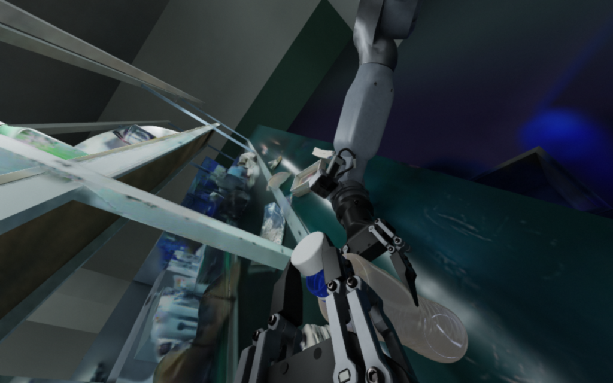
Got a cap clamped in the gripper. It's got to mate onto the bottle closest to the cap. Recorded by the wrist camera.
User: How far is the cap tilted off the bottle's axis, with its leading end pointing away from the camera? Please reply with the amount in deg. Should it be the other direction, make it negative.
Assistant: -5
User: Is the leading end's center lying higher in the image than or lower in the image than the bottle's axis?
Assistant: Higher
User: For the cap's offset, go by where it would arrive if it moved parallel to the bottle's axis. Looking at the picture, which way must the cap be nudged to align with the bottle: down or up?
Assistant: Down
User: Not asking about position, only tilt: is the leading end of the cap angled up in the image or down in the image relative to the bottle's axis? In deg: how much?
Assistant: 18 degrees down
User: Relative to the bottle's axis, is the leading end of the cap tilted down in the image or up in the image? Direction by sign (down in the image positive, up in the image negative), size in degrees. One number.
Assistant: +18
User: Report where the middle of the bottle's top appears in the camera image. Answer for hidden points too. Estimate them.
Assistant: (317, 274)
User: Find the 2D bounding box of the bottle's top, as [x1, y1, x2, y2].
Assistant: [306, 258, 329, 292]
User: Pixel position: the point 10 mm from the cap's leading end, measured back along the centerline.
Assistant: (310, 250)
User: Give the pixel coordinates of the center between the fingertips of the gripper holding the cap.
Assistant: (310, 244)
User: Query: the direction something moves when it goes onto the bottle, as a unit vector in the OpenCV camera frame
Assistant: [0.75, 0.50, 0.42]
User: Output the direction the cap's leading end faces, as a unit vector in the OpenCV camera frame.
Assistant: [0.63, 0.74, 0.25]
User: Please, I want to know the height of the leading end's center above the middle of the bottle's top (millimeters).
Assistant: 8.5
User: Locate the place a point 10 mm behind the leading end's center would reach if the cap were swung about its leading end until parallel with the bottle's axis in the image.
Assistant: (308, 254)
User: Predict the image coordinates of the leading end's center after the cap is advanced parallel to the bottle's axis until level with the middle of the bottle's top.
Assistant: (324, 261)
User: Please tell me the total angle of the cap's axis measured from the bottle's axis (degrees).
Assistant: 18
